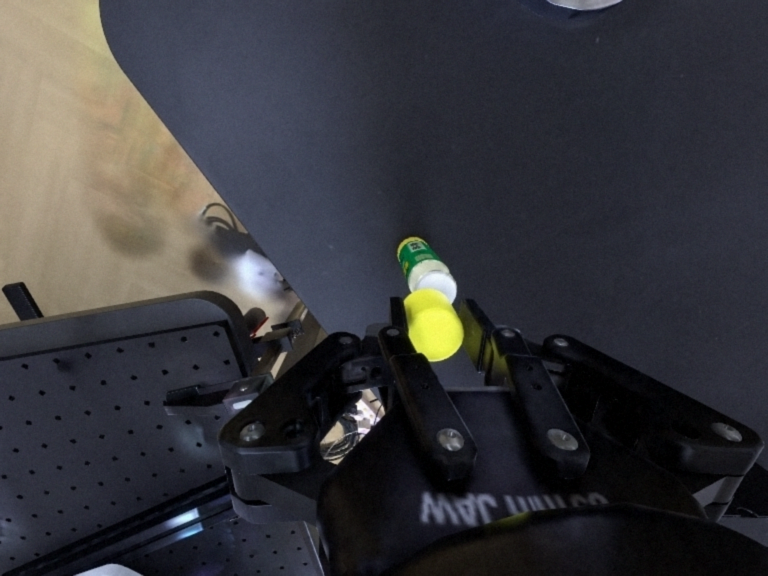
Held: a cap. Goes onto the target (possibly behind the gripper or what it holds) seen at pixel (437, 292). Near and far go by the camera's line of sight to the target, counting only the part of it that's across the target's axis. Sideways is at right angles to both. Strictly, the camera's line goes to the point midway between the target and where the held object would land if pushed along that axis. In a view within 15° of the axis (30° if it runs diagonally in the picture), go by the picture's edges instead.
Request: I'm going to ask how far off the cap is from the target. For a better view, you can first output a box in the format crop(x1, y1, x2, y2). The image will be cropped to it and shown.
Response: crop(340, 240, 460, 360)
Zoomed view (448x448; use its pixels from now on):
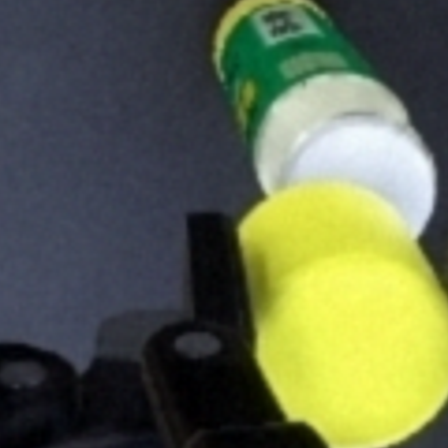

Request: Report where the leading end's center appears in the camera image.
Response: (320, 272)

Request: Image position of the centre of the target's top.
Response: (362, 197)

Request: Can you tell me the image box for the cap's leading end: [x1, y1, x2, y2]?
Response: [223, 181, 417, 357]

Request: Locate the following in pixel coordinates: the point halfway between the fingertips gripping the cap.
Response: (335, 275)

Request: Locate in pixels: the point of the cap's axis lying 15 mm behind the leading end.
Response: (335, 314)

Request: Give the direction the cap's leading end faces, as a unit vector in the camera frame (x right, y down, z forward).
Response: [-0.03, -0.34, 0.94]

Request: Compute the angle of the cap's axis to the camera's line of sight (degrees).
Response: 26°

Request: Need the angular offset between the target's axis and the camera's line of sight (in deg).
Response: 24°

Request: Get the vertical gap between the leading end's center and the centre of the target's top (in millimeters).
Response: 10.0 mm

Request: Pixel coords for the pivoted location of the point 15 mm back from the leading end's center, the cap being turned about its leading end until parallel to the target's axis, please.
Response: (337, 313)

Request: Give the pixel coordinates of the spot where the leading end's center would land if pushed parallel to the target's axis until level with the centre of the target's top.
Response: (309, 247)

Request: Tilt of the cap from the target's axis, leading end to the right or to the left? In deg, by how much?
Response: Right, 1°

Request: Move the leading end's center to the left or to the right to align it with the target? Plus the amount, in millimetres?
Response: Right, 11.4 mm

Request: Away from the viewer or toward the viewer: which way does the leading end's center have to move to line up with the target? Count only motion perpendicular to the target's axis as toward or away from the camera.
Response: Toward

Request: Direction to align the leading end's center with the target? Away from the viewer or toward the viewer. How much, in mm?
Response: Toward, 4.0 mm
